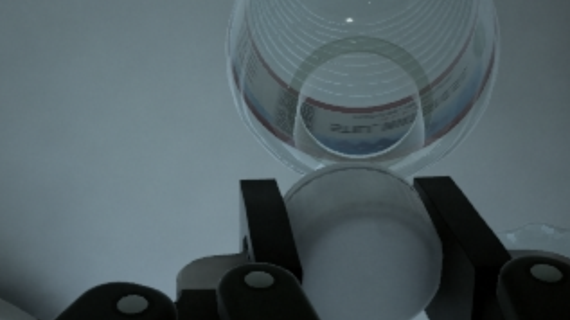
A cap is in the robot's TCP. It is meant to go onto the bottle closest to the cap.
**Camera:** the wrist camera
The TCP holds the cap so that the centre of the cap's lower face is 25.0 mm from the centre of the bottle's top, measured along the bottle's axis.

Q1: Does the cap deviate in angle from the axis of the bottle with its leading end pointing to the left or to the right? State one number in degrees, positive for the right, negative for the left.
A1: -10

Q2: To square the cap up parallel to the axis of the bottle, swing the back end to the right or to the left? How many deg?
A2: 10° left

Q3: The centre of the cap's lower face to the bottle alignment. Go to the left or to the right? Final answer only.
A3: right

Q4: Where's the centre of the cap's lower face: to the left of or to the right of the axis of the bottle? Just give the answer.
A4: left

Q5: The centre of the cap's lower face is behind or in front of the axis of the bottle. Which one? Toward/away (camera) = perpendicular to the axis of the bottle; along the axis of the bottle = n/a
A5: behind
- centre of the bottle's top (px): x=358, y=108
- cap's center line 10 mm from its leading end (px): x=358, y=258
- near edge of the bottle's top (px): x=359, y=38
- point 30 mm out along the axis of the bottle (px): x=358, y=173
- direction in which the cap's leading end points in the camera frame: [0.01, -0.42, 0.91]
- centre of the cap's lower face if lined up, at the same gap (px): x=358, y=160
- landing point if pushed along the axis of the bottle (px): x=349, y=171
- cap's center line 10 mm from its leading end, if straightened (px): x=347, y=258
